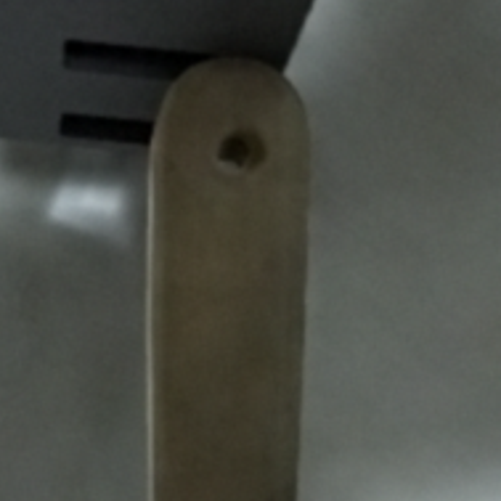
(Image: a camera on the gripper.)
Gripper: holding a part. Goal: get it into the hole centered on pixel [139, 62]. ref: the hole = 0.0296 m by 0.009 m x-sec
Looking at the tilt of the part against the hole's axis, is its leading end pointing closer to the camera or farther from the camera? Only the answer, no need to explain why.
closer

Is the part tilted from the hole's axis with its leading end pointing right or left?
left

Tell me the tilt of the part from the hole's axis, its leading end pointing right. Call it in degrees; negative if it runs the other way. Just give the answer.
-4
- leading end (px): x=230, y=67
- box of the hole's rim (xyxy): [61, 39, 222, 84]
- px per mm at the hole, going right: 5.3
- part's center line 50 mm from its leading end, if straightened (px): x=209, y=324
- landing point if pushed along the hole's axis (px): x=231, y=61
